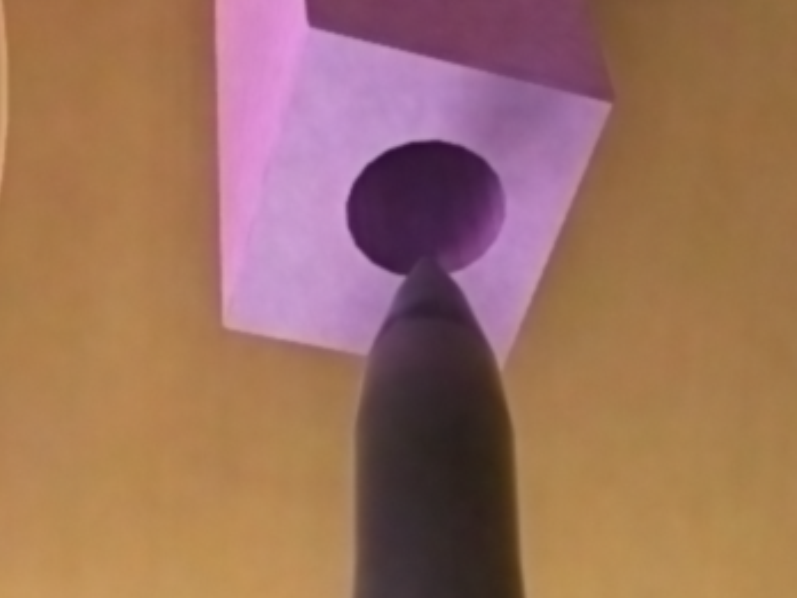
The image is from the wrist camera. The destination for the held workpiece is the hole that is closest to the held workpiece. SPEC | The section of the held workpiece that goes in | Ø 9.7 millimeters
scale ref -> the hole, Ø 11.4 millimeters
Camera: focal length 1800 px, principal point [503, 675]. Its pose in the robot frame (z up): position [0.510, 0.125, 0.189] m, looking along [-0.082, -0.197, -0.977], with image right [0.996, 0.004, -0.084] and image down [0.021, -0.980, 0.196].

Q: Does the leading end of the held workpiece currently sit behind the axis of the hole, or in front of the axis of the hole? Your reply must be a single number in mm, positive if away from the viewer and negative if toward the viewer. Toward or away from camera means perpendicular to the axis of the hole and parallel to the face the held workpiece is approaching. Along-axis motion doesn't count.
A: 0

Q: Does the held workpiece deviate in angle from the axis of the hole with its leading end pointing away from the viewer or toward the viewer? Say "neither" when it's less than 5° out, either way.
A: Away

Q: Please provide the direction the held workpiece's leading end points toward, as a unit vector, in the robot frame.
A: [-0.12, 0.48, -0.87]

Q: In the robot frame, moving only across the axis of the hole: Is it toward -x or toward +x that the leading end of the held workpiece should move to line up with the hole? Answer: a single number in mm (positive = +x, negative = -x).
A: 0

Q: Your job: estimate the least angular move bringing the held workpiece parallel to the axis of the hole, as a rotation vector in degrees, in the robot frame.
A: [9, 4, 1]

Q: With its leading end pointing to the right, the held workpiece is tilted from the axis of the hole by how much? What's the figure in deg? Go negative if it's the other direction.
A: 3

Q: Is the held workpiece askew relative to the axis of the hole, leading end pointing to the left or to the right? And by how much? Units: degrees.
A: 3° right

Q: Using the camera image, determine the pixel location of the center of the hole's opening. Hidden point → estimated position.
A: [426, 211]

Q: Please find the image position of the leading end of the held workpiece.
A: [427, 264]

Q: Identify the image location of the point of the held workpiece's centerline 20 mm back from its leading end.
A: [433, 419]

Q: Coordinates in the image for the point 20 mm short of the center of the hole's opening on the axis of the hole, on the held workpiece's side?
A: [454, 390]

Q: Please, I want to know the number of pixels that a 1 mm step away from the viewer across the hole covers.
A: 12.0

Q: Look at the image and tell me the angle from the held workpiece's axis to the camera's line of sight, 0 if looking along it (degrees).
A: 27

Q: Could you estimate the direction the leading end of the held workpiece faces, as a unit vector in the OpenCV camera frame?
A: [-0.05, -0.64, 0.76]

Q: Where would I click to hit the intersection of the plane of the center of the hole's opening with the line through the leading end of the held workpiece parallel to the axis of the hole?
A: [420, 213]

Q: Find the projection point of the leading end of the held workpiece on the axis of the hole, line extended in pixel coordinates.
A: [434, 262]
